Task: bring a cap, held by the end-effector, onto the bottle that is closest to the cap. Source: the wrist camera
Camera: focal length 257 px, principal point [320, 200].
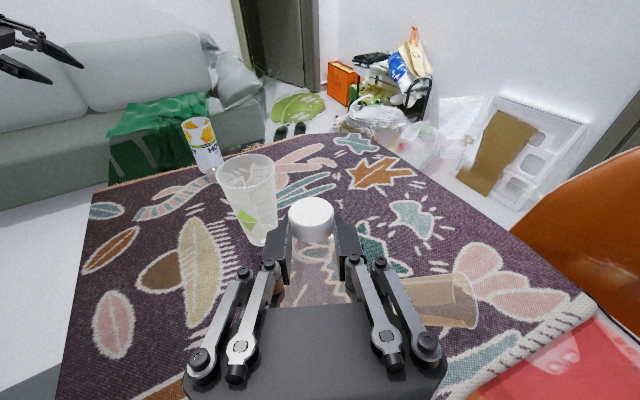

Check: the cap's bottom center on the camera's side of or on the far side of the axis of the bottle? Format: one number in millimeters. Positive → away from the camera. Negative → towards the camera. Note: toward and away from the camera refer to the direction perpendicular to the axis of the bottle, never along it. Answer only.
-0.3
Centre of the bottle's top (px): [312, 242]
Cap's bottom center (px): [312, 226]
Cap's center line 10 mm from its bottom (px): [311, 216]
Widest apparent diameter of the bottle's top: 47 px
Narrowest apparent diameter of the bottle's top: 37 px
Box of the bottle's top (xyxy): [289, 224, 336, 262]
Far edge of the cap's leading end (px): [311, 211]
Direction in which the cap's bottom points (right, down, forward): [0.04, 0.76, 0.65]
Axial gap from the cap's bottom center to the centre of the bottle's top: 19.5 mm
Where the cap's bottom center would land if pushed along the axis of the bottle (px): [313, 242]
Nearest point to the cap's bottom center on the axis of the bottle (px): [311, 225]
